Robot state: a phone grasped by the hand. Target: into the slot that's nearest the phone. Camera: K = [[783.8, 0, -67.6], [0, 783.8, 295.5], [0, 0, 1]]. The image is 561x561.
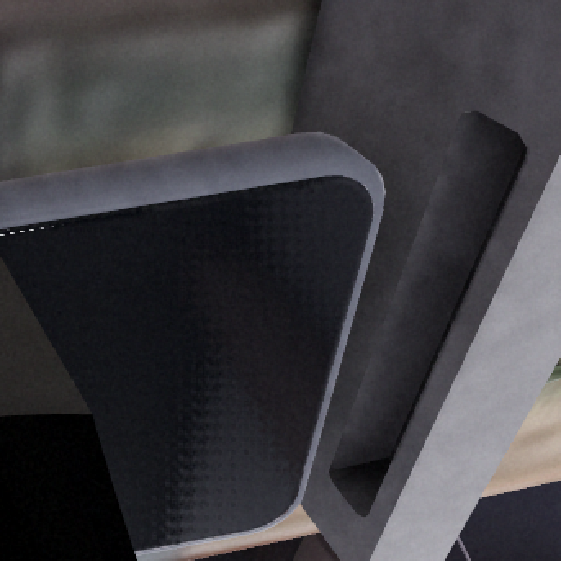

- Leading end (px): (328, 356)
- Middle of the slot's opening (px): (406, 346)
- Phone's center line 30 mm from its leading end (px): (125, 390)
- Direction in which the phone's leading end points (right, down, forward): [0.99, -0.16, 0.05]
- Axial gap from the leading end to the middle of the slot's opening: 13 mm
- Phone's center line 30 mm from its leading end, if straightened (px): (131, 398)
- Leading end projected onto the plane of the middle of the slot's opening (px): (412, 337)
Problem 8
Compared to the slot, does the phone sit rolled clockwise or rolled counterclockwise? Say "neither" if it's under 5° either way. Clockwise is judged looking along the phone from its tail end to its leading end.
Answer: neither
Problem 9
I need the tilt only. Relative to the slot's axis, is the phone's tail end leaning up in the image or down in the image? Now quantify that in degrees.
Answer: Up, 2°
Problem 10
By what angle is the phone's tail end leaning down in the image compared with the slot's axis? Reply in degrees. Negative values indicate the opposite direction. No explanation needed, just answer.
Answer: -2
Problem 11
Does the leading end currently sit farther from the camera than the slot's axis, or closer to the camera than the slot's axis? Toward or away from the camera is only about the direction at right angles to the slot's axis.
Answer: Closer
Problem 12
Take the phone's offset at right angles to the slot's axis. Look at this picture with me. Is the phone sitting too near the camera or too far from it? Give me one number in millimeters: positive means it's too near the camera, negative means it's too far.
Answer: +2 mm
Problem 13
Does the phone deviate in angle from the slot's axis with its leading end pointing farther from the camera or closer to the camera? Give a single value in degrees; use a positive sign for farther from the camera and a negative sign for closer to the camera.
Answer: -4
